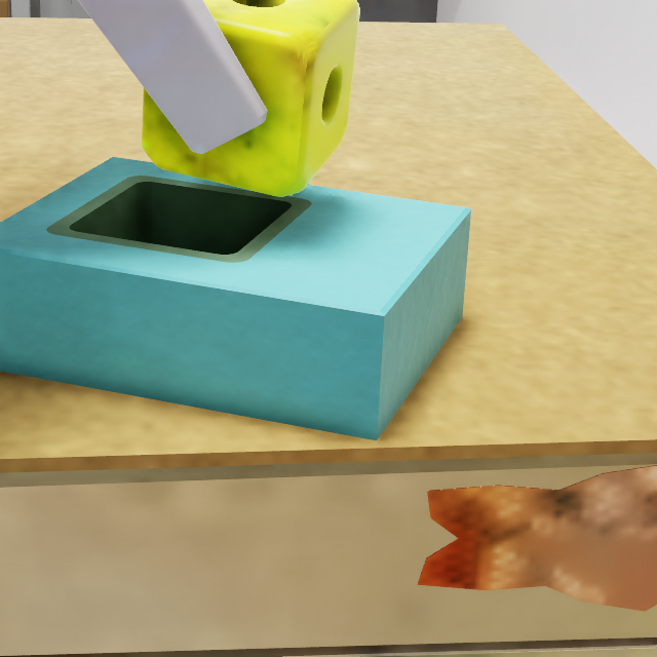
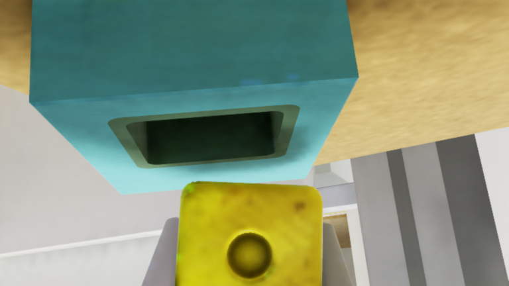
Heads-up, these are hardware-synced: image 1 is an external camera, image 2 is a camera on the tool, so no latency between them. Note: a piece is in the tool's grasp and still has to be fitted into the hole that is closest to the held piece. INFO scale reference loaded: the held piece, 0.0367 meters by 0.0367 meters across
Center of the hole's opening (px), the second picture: (209, 141)
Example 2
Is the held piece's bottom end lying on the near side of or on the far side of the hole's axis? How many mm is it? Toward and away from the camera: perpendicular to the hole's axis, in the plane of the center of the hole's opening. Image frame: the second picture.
Far side, 10 mm
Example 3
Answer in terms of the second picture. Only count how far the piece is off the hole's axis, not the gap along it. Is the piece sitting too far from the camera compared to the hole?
Yes
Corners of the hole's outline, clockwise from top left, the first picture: (63, 229), (141, 180), (296, 202), (232, 256)
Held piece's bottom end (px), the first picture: (246, 154)
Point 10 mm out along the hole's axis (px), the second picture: (211, 176)
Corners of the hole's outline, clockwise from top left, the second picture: (123, 123), (285, 110), (274, 154), (149, 165)
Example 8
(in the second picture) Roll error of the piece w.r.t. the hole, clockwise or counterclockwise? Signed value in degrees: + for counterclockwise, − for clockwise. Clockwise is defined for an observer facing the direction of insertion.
+1.0
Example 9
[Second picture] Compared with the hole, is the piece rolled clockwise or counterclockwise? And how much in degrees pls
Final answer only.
Counterclockwise, 1.0°
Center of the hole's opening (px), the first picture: (183, 215)
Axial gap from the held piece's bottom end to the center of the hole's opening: 13 mm
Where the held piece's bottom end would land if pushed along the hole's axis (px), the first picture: (244, 208)
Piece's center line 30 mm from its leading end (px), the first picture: (255, 26)
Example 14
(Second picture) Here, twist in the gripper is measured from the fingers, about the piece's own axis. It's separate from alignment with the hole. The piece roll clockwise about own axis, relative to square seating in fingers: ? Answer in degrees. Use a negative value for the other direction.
-0.7
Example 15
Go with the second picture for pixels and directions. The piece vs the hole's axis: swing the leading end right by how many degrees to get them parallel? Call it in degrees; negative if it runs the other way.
-7.6
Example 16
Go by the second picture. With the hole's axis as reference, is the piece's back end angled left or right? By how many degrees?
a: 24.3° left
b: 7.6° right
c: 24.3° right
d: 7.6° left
d
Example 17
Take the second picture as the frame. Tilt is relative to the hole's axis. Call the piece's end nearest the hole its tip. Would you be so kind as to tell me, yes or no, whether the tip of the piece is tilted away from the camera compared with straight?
No
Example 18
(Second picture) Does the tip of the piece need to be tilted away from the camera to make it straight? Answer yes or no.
yes
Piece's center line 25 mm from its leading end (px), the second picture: (248, 279)
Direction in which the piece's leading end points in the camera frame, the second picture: [0.04, -0.98, 0.21]
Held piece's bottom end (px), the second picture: (251, 190)
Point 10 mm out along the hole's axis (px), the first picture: (184, 172)
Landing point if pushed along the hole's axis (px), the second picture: (247, 148)
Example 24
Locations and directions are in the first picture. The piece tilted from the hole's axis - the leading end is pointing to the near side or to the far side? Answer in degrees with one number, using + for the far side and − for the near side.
+9.2
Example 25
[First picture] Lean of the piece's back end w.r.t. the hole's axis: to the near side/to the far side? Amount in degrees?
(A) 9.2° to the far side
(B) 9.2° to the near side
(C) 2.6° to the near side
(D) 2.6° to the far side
B
